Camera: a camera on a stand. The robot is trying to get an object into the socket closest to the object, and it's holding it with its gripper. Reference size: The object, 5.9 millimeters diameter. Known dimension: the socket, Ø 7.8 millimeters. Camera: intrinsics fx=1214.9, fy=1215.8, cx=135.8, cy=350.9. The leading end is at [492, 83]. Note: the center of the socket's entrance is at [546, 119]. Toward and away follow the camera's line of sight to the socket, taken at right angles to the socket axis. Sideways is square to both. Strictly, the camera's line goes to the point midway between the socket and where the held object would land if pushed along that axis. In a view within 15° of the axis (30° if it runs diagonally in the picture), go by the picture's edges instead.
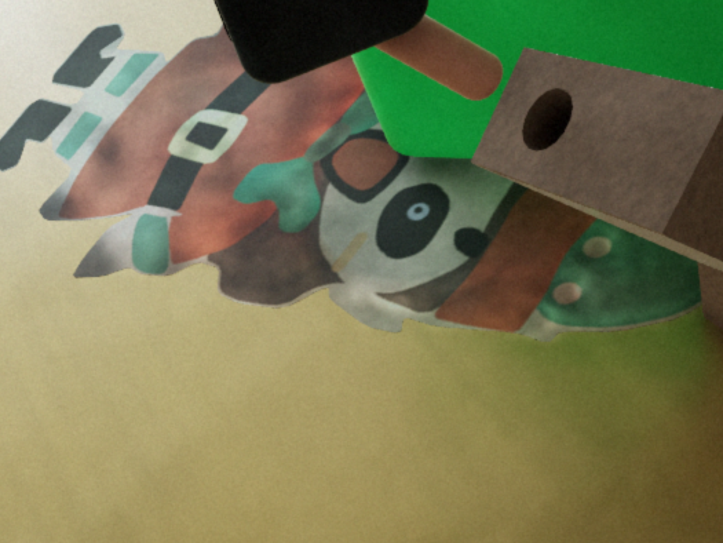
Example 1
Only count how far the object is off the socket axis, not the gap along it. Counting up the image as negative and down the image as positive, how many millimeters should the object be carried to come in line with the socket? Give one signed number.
+1.1 mm
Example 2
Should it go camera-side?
Yes.
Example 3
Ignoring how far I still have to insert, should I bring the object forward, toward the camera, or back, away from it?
I should bring it forward.
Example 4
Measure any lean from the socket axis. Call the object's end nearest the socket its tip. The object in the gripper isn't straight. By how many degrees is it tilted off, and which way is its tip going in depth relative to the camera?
7°, tip toward the camera
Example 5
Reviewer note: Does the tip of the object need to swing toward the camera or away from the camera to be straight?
The tip needs to swing 7° away from the camera.
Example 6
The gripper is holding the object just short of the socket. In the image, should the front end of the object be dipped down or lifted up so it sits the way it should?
up
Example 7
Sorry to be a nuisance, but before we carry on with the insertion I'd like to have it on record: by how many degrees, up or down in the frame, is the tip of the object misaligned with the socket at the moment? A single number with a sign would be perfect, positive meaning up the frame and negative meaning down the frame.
-4°
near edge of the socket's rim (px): [566, 128]
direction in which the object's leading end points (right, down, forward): [0.87, 0.36, 0.34]
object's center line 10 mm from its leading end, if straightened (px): [430, 54]
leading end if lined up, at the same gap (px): [510, 102]
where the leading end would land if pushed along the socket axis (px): [528, 100]
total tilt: 8°
